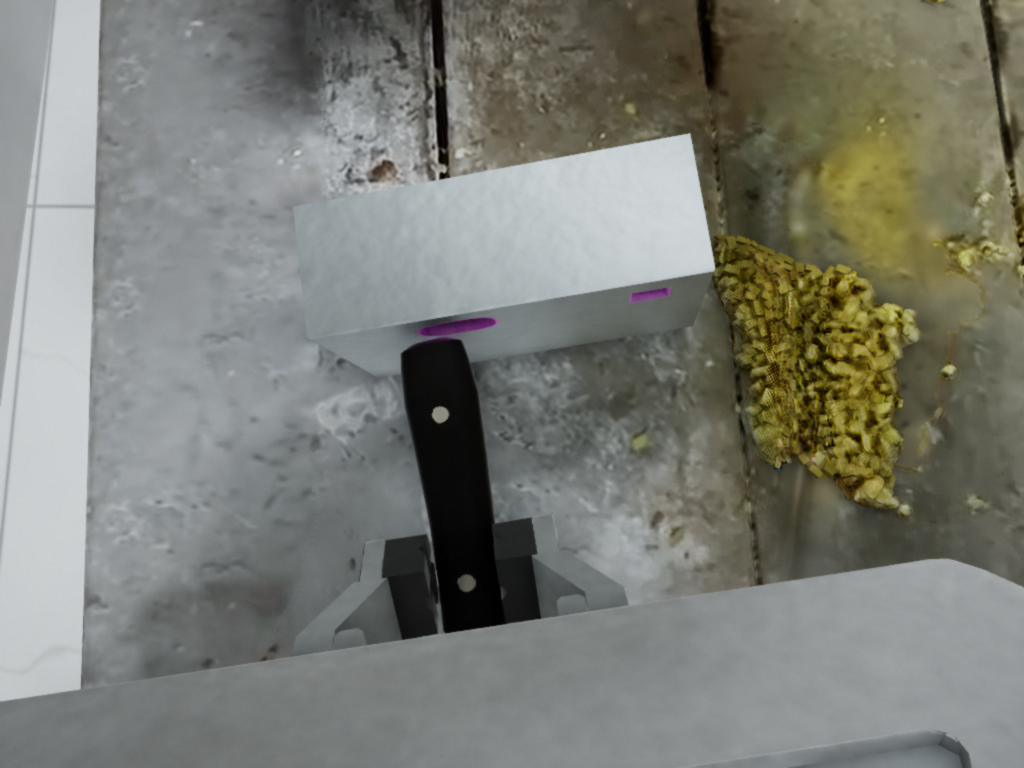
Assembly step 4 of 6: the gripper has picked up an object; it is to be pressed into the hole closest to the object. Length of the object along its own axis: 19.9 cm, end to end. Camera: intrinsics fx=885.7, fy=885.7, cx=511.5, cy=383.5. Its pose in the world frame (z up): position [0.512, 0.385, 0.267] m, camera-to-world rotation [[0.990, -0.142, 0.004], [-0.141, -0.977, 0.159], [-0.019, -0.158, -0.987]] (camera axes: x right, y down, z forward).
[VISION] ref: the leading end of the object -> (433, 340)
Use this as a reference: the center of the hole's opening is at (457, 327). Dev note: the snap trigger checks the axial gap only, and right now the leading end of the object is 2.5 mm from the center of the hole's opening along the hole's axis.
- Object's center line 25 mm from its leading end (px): (447, 439)
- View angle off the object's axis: 78°
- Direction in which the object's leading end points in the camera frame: [-0.15, -0.98, 0.14]
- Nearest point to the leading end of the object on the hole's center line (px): (459, 337)
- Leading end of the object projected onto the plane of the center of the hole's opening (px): (432, 330)

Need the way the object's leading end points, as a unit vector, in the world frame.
[-0.01, 1.00, 0.02]

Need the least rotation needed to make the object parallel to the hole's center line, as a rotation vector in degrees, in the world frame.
[-1, 0, 0]

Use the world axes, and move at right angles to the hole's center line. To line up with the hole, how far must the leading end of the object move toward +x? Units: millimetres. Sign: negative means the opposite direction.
6

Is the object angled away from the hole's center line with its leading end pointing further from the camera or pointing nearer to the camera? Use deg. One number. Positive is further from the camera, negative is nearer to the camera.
-1
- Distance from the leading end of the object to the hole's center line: 6 mm
